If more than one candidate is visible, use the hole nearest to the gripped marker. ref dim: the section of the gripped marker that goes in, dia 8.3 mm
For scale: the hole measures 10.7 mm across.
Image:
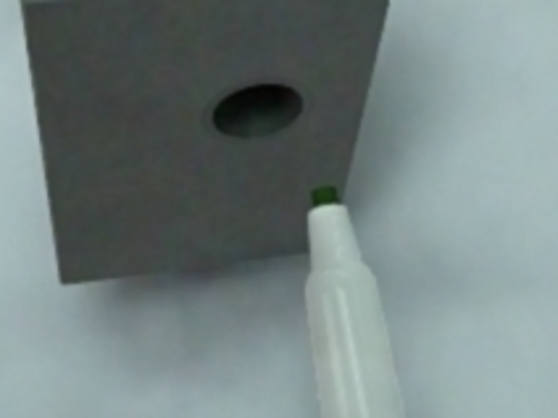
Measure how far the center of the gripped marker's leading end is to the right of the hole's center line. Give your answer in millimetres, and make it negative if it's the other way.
5.1
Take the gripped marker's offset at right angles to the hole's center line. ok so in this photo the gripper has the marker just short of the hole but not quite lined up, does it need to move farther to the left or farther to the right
farther to the left
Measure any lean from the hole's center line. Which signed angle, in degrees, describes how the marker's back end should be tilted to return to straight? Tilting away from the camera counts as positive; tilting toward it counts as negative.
-7°
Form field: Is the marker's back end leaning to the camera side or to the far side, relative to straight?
The back end leans 7° to the far side.
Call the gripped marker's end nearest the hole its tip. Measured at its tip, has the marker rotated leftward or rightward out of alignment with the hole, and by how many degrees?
Rightward, 3°
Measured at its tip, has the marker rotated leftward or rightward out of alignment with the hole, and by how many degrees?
Rightward, 3°
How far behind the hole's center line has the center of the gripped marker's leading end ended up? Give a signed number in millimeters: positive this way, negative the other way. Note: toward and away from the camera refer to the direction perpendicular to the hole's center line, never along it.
-2.1
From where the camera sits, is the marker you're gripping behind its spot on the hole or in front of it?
In front
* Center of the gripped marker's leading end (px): (323, 191)
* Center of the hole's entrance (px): (257, 111)
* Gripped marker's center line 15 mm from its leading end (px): (346, 321)
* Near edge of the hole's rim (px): (251, 85)
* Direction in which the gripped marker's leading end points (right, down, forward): [-0.15, -0.92, 0.35]
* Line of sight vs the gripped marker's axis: 68°
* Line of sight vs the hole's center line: 56°
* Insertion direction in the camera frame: [-0.19, -0.86, 0.47]
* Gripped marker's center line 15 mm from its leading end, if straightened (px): (353, 313)
